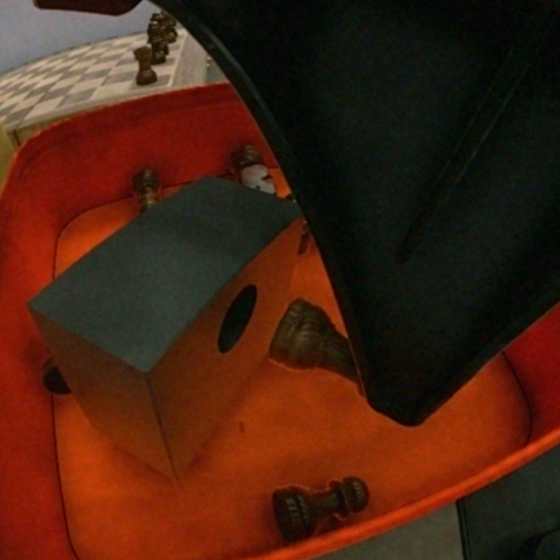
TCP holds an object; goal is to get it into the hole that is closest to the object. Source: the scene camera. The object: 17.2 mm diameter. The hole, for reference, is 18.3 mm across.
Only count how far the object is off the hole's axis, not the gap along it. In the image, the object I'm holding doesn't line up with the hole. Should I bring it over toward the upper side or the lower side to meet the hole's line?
lower

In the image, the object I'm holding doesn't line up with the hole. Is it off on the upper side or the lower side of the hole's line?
upper

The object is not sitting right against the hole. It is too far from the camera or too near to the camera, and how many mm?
Too far from the camera, by 3.3 mm.
